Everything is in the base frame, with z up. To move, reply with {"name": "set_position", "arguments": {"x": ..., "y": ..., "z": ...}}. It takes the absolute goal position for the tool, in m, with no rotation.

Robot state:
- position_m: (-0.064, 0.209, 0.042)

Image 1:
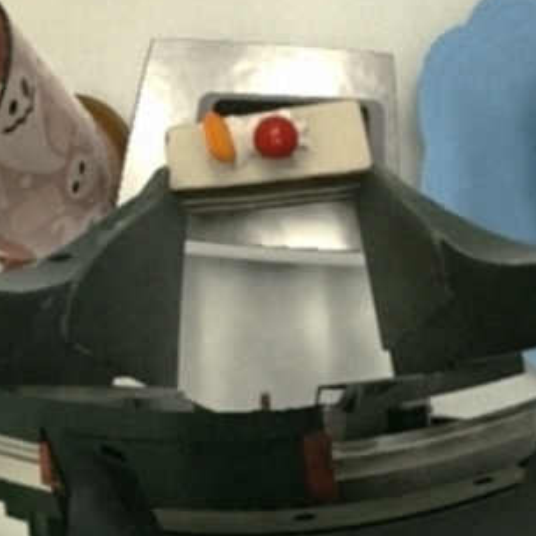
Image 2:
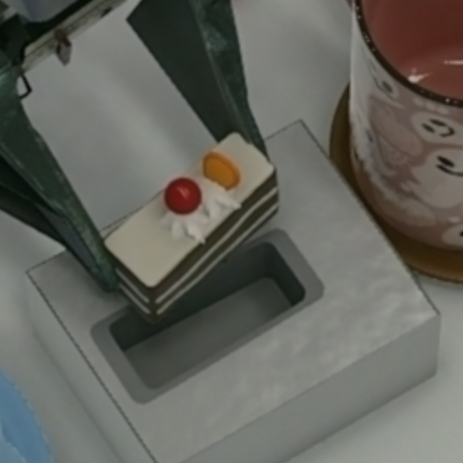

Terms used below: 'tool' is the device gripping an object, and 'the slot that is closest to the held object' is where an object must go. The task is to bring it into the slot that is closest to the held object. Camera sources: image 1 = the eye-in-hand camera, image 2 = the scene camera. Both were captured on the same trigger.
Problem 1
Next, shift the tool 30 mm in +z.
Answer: {"name": "set_position", "arguments": {"x": -0.064, "y": 0.209, "z": 0.072}}
